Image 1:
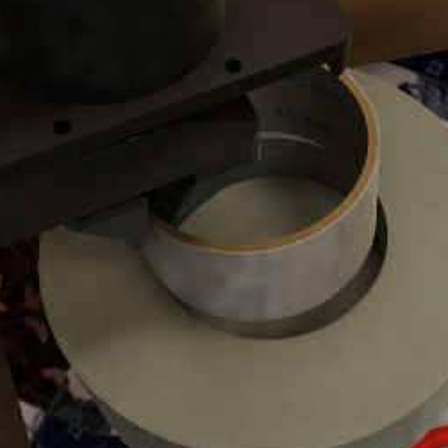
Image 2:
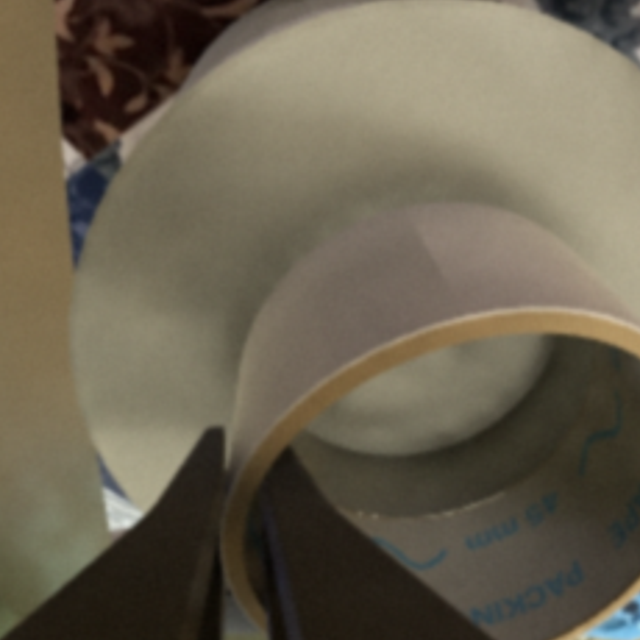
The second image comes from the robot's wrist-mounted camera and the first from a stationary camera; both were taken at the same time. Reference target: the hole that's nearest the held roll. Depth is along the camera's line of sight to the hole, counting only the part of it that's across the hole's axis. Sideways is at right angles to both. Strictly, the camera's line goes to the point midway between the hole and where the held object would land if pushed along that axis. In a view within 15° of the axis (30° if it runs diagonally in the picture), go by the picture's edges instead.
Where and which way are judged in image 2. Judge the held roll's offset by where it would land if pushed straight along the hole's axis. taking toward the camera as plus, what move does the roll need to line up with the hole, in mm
-4.2 mm
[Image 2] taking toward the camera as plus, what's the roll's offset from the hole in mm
+4.2 mm
